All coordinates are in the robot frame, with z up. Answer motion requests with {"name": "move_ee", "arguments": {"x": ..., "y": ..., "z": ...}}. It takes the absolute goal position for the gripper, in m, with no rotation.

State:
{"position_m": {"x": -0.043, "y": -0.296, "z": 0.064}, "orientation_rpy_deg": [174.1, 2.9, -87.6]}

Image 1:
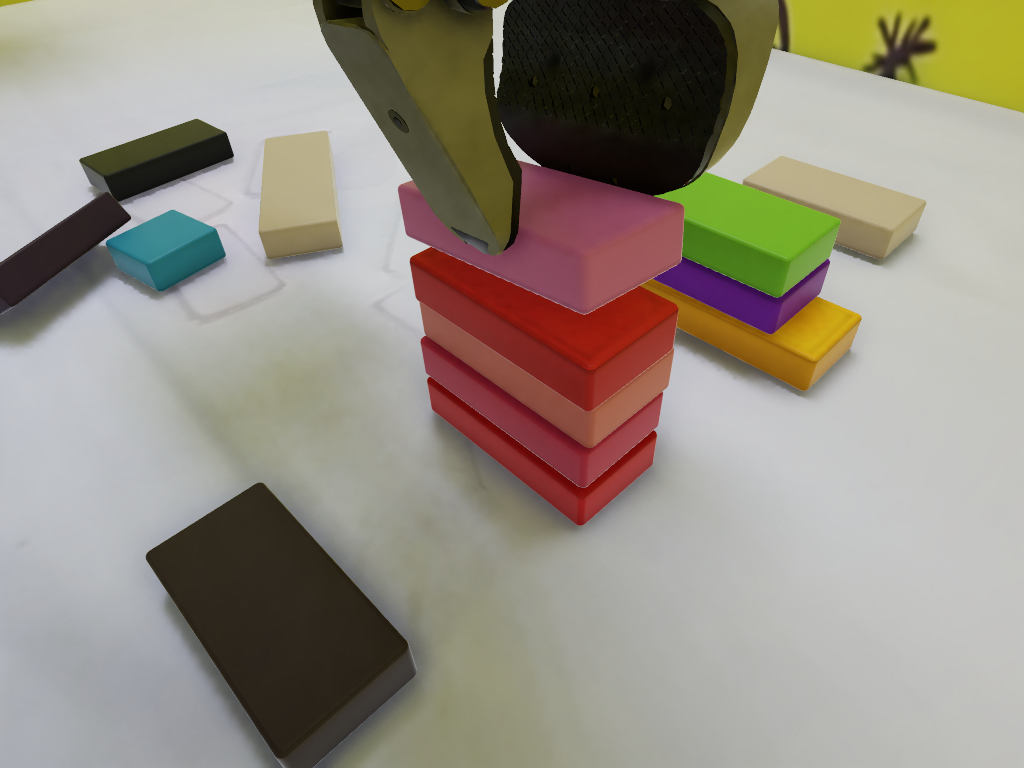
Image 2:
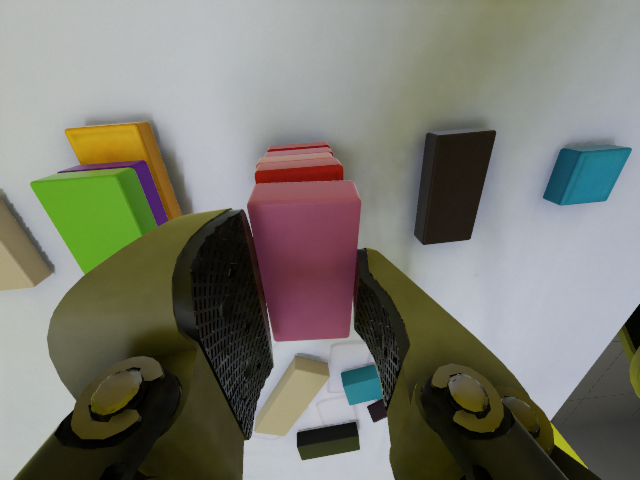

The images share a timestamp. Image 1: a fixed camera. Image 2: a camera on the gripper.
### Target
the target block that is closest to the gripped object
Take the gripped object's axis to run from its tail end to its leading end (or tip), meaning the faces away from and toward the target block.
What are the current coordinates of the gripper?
{"x": -0.043, "y": -0.296, "z": 0.064}
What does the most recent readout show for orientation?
[174.1, 2.9, -87.6]
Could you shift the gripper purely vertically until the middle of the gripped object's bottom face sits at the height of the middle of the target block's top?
{"name": "move_ee", "arguments": {"x": -0.043, "y": -0.296, "z": 0.056}}
